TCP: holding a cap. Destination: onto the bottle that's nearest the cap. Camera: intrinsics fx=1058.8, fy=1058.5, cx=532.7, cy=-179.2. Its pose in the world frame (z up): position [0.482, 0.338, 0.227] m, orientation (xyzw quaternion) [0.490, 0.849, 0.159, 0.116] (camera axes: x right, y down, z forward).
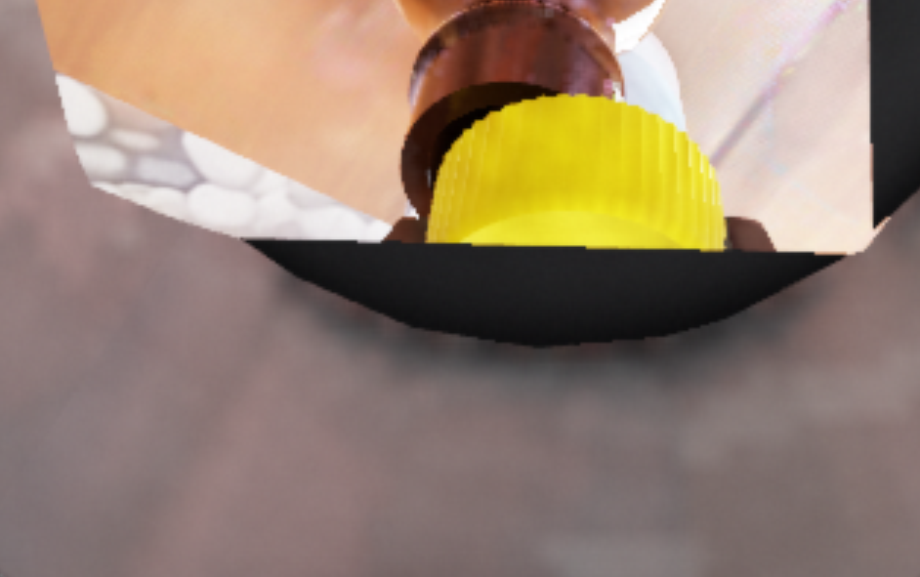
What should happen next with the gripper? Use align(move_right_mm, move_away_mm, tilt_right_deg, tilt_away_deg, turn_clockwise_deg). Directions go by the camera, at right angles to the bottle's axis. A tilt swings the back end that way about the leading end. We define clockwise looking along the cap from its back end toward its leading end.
align(-7.6, 0.4, 1, -6, 0)
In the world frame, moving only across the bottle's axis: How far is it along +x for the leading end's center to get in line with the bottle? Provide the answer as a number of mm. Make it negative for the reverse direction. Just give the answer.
+3.9
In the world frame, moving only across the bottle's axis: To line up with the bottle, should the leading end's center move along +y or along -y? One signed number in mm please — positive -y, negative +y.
+6.6
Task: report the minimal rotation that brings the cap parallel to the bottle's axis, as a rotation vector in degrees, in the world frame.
[2, -6, 0]
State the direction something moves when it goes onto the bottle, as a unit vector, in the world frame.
[0.00, 0.00, -1.00]
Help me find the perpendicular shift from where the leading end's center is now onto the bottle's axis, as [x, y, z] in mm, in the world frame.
[3.9, -6.6, 0.0]
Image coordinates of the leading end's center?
x=577, y=201
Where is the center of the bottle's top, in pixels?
x=510, y=173
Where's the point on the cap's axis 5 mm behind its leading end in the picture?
x=576, y=239
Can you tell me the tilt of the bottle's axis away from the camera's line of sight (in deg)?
41°
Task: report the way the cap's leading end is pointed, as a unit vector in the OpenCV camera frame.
[0.06, -0.47, 0.88]
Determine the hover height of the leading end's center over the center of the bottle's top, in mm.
4.4 mm
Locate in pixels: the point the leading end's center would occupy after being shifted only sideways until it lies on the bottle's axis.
x=507, y=200
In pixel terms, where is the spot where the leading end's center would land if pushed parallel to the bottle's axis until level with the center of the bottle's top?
x=577, y=174
